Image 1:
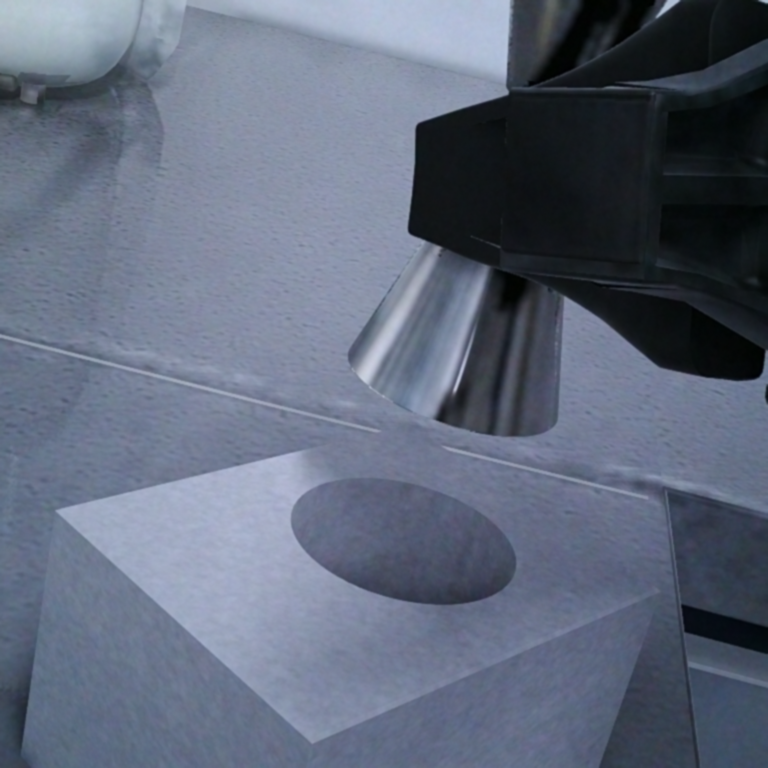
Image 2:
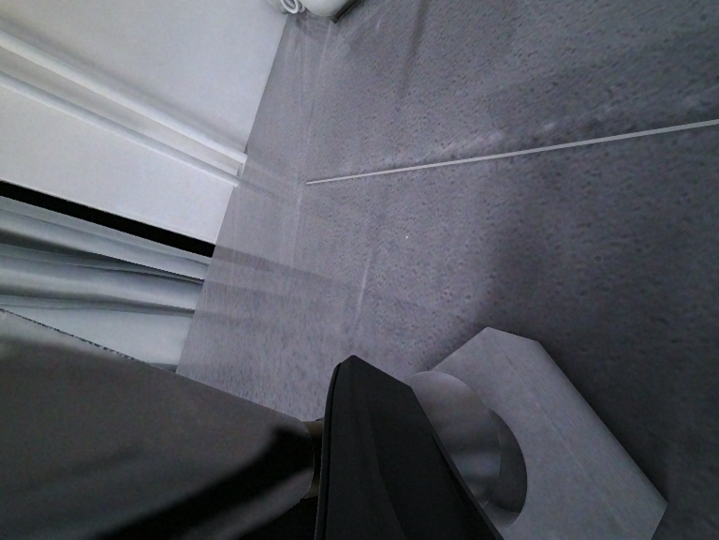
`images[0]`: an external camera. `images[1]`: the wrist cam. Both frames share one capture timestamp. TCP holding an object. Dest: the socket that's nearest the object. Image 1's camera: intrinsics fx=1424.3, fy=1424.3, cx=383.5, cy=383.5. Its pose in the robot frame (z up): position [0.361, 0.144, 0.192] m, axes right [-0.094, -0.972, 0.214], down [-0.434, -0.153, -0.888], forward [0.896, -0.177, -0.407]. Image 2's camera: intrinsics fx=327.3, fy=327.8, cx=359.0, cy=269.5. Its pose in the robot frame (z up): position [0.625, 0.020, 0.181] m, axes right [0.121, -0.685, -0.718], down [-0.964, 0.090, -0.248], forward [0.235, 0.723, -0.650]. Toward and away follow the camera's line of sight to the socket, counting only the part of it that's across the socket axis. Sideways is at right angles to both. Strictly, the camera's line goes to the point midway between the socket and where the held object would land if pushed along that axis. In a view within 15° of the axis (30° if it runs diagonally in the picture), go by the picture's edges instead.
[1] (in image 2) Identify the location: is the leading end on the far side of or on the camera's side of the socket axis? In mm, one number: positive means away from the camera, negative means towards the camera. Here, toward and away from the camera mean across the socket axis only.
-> -8.1
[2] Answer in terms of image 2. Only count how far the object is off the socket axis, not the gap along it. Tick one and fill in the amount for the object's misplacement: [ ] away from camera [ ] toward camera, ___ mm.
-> Toward camera, 8.1 mm
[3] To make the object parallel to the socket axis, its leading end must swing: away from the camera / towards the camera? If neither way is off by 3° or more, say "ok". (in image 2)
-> towards
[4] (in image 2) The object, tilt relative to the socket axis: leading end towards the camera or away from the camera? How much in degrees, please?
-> away, 5°
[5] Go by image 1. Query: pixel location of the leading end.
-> [452, 384]
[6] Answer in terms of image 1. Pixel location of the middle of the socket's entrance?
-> [404, 537]
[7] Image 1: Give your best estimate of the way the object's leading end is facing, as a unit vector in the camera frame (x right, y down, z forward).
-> [-0.28, 0.89, 0.36]
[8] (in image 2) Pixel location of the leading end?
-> [432, 440]
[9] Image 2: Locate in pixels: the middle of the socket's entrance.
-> [465, 460]
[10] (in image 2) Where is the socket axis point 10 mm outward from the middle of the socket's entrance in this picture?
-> [450, 463]
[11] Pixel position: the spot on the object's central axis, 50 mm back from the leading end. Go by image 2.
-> [311, 457]
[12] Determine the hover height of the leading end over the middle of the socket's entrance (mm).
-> 28.3 mm
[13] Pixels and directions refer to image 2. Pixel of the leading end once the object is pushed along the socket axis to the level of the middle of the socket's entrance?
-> [476, 433]
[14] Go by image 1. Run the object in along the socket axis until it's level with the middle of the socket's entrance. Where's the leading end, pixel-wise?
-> [419, 512]
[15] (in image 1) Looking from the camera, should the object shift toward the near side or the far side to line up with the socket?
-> Near side
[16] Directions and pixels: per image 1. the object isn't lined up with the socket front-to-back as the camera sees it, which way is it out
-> back, away from the camera
